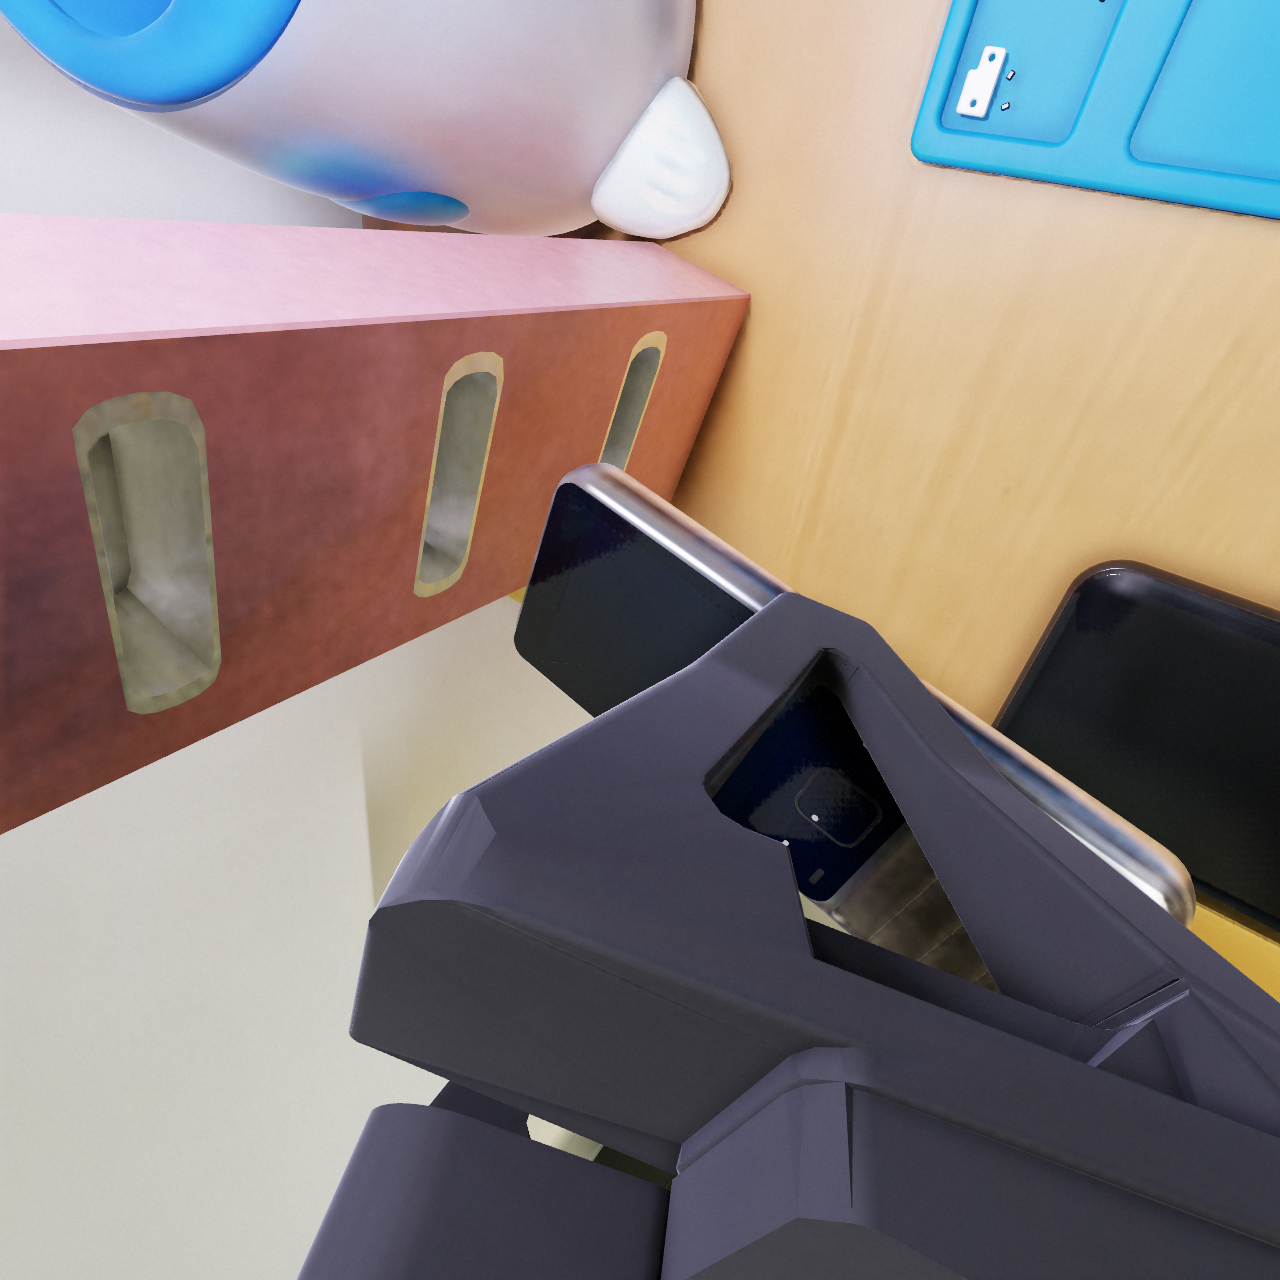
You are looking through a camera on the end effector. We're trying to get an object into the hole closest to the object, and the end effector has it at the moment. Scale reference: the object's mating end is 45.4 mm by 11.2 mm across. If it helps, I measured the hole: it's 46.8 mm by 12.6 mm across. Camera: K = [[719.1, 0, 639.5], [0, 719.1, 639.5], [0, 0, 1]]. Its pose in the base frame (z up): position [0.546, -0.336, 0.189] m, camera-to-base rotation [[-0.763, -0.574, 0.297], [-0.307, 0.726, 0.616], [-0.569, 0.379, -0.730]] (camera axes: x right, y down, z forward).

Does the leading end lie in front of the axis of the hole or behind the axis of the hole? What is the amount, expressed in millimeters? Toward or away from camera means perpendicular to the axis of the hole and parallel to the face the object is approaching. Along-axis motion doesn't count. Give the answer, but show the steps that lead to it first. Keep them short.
Leading end at (544, 553), hole at (456, 487)
Gap along the axis ≈ 22.6 mm
Pushed straight in, it lands at (460, 491)
Its miss has a component of 6.0 px away from the viewer
Scale that way ≈ 3.12 px/mm
Offset = 6.0 / 3.12 = 1.9 mm
Final answer: 1.9 mm behind
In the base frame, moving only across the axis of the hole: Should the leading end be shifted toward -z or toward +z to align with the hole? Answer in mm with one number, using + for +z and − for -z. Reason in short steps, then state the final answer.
Move toward the bottom of the picture ≈ -0.2 mm, along [0.00, 0.78, 0.63]
Move away from the viewer ≈ -1.9 mm, along [0.00, 0.63, -0.78]
z: -0.2 × 0.63 + -1.9 × -0.78 = 1.4 mm
Final answer: 1.4
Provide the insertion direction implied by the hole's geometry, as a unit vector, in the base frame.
[1.00, 0.00, 0.00]
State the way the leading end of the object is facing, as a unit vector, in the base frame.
[1.00, -0.01, -0.01]
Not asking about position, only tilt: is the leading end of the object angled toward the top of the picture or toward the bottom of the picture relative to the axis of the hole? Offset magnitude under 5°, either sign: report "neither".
neither
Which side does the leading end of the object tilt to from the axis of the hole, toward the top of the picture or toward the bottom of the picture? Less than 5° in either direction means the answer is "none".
none
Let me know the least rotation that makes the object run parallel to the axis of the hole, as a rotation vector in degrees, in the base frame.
[0, 0, 1]
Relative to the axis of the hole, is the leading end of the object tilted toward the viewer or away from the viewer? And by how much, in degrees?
0°
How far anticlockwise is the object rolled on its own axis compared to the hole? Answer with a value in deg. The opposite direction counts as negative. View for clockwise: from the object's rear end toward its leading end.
0
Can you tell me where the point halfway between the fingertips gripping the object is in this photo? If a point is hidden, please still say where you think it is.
(763, 724)
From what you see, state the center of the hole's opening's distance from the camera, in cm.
14.7 cm
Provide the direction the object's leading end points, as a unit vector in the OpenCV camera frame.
[-0.76, -0.59, 0.29]
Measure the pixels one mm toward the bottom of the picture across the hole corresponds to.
5.2
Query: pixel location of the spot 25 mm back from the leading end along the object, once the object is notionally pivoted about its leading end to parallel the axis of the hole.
(646, 629)
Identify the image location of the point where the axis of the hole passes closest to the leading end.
(540, 549)
